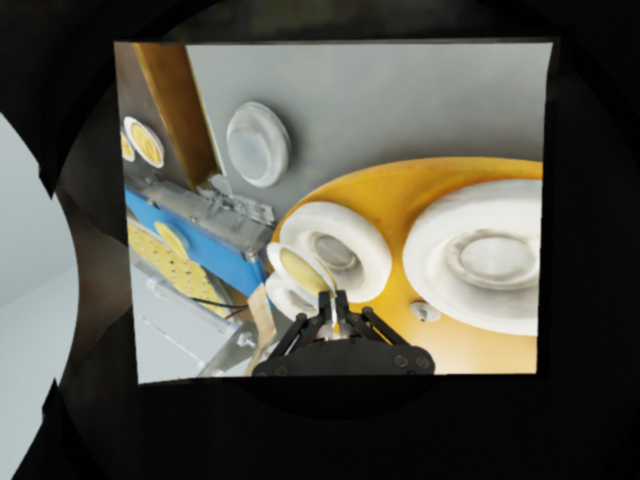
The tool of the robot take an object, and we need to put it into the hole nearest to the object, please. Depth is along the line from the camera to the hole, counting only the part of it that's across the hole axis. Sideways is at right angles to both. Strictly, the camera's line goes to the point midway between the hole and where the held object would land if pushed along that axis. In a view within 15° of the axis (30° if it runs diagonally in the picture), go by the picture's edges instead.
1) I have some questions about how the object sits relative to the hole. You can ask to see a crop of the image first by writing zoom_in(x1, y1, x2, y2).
zoom_in(240, 160, 390, 310)
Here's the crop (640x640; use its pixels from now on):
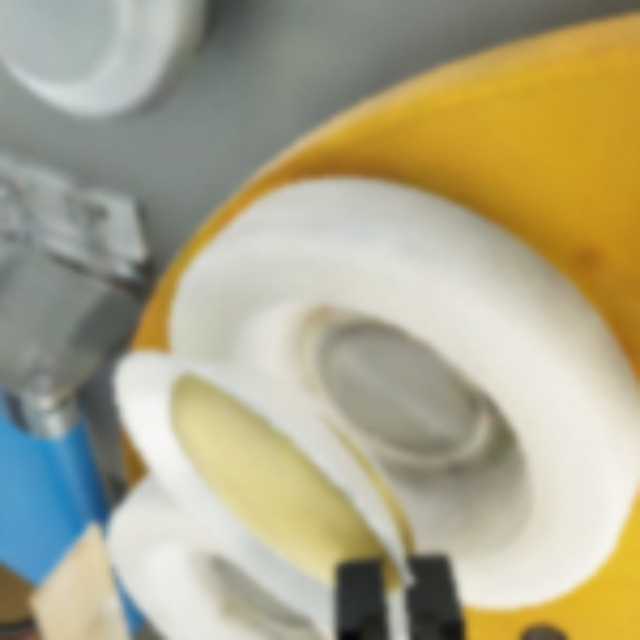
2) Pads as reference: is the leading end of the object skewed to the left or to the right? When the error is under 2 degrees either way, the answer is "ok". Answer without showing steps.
right
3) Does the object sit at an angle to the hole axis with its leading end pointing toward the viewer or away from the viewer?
toward
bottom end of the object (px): (304, 455)
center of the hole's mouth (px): (372, 442)
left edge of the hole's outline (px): (237, 341)
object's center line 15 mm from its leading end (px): (254, 508)
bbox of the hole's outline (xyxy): [233, 303, 532, 561]
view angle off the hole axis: 55 degrees
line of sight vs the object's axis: 67 degrees
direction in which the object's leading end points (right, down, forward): [0.61, -0.62, 0.49]
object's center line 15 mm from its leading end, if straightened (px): (262, 509)
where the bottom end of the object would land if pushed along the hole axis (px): (338, 411)
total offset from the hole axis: 9.7 mm
